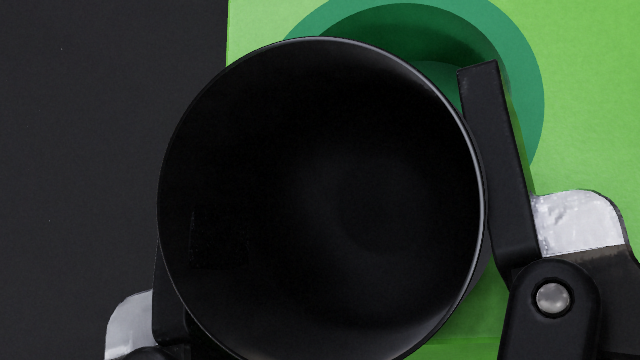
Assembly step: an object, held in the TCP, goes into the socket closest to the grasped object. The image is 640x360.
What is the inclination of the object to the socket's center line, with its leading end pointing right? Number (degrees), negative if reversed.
1
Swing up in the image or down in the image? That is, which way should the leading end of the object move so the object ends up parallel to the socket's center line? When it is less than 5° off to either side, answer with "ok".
down
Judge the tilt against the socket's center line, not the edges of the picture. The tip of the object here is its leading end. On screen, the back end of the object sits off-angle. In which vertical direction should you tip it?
Up
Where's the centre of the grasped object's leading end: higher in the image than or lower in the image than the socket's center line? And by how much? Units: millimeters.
lower, 24.5 mm
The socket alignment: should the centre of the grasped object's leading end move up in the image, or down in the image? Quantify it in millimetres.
up, 24.5 mm
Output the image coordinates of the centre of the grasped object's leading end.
(385, 206)
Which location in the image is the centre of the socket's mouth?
(388, 110)
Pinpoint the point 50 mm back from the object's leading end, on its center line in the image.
(315, 207)
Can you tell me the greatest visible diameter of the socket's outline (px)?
243 px
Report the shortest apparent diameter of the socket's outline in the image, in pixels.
216 px
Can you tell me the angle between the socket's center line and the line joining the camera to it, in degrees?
26°
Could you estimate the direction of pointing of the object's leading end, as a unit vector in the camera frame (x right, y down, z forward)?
[0.30, 0.03, 0.95]
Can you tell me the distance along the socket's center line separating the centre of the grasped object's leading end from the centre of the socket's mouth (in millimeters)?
3.7 mm
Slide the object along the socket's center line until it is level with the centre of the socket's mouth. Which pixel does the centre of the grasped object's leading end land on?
(388, 210)
